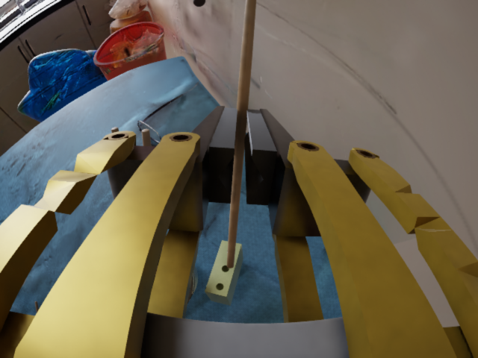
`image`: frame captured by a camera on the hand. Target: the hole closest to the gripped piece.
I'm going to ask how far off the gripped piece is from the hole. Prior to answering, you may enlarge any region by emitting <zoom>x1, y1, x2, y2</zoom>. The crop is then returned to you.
<zoom>190, 210, 290, 310</zoom>
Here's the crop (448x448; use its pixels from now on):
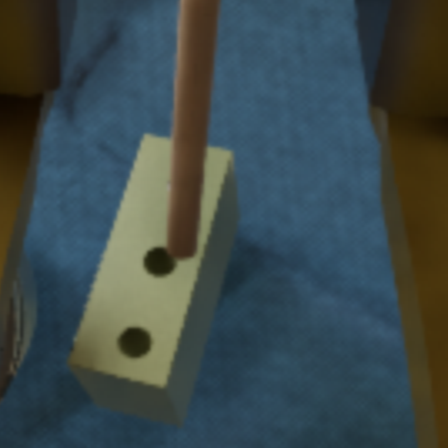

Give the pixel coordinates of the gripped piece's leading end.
[181, 248]

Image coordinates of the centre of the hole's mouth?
[159, 261]

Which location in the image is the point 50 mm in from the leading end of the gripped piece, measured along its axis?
[193, 91]

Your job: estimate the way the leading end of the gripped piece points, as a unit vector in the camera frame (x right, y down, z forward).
[-0.07, 0.84, 0.53]

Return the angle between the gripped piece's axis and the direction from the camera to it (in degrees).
35°

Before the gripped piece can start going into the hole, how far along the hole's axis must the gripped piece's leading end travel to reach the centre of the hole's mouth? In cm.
0.9 cm

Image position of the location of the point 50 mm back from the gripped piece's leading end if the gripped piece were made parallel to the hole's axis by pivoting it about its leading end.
[154, 136]

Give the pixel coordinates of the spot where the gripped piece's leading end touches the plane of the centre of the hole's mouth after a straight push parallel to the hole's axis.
[185, 263]

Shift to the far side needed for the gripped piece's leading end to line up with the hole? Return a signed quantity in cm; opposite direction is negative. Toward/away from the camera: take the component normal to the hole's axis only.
0.2

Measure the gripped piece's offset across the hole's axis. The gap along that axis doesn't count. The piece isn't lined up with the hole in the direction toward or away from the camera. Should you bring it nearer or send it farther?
Farther

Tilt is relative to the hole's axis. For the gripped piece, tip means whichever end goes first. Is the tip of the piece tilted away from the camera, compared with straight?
No

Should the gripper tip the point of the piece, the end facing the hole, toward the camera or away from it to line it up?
Away from it

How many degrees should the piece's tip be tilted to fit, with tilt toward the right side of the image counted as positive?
10°

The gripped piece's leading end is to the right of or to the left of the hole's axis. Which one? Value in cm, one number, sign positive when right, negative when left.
0.5

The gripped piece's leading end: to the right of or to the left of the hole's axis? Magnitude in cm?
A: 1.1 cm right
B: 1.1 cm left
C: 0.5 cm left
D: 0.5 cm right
D

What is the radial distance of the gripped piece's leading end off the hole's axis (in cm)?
0.6 cm
